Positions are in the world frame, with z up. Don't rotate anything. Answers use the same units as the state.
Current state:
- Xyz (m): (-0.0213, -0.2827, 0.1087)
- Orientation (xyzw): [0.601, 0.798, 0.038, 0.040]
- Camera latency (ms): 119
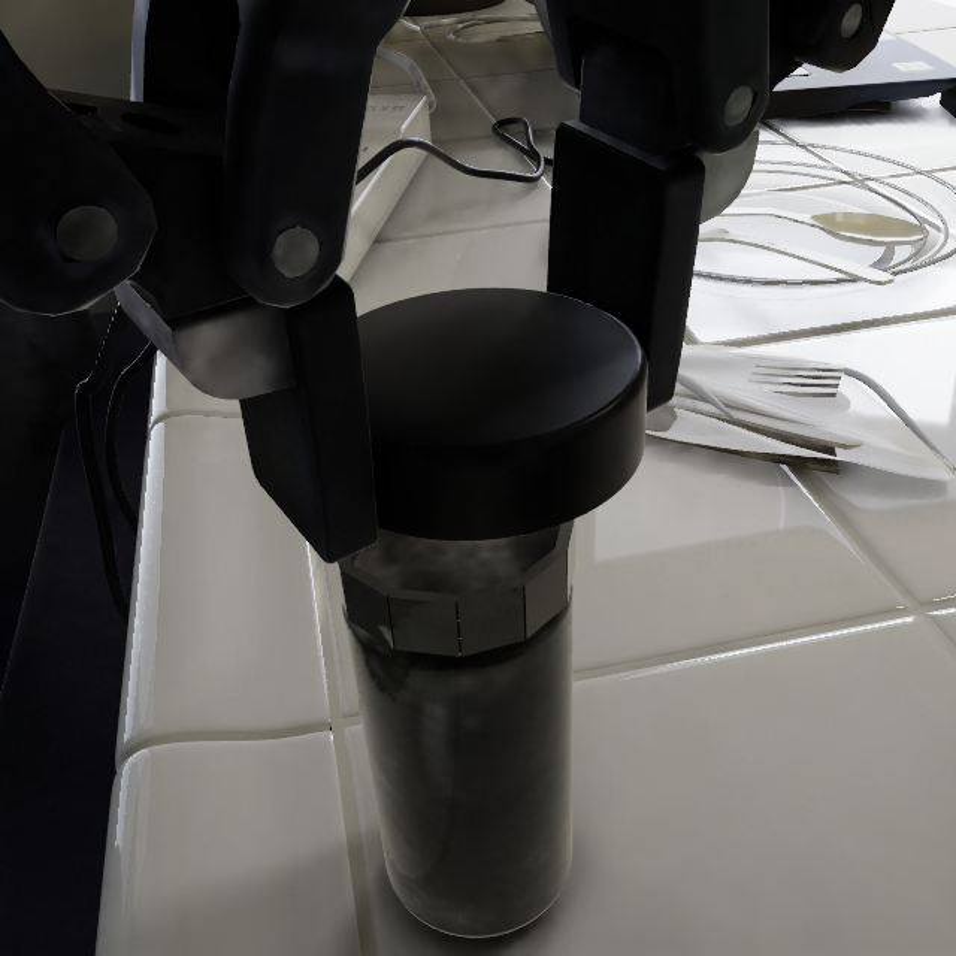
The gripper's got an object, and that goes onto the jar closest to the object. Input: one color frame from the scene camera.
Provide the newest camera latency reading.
119 ms

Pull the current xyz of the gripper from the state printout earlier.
(-0.0213, -0.2827, 0.1087)
